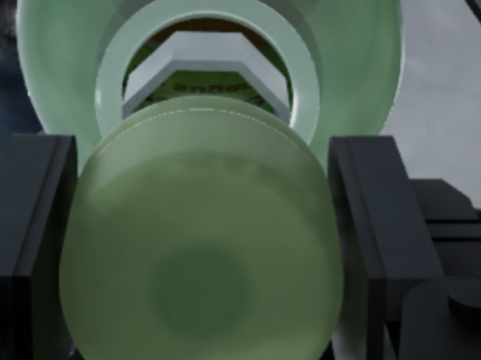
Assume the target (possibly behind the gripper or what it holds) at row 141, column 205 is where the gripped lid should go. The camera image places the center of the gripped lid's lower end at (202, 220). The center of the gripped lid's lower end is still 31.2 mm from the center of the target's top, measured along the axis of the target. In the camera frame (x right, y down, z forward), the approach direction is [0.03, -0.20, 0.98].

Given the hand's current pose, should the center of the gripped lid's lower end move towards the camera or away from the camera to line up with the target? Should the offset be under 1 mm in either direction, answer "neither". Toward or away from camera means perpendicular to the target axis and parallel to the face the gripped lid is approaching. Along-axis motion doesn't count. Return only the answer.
away
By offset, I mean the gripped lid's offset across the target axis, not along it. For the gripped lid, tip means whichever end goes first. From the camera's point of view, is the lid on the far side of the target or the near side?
The near side
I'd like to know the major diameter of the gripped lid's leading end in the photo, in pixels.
262 px
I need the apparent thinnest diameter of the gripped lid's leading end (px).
244 px
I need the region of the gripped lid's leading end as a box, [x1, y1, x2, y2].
[72, 96, 333, 340]
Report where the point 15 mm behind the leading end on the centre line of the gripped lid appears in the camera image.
(200, 279)
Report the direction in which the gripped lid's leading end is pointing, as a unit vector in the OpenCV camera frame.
[0.03, -0.22, 0.98]
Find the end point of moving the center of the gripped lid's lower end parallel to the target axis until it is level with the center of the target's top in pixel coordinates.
(207, 130)
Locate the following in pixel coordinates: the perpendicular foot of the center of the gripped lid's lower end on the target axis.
(200, 233)
